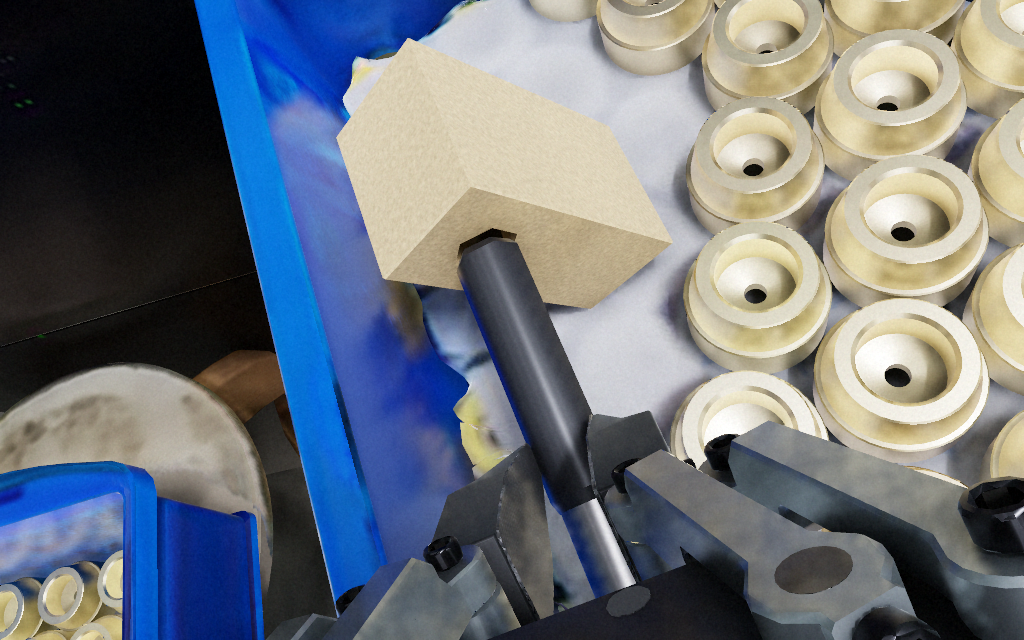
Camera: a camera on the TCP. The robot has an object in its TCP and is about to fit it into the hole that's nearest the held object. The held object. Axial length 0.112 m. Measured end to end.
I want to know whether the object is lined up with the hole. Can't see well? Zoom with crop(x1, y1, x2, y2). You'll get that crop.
crop(300, 170, 650, 520)
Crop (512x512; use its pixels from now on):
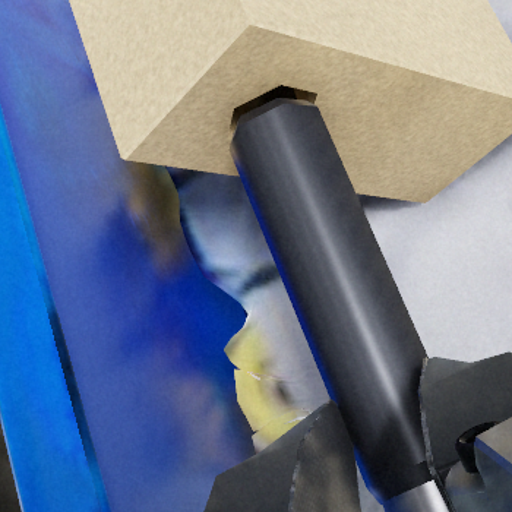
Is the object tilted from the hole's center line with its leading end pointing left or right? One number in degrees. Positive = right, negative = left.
-1
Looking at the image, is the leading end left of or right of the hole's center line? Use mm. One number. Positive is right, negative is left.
-0.7
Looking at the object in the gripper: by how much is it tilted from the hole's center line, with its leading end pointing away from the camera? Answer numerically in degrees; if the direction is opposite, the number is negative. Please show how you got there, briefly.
If it were straight, the object would be seen about 59° from end-on
It's seen about 67° from end-on
Its rear end leans 67 - 59 = 8° away from the camera, so its leading end points toward the camera
So: -8
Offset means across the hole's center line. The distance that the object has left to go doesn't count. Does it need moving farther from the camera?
Yes.
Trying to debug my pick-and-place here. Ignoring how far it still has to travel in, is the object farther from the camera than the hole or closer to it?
Closer
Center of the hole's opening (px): (272, 116)
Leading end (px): (268, 118)
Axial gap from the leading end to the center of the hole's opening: 1.2 mm
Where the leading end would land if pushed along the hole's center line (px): (266, 112)
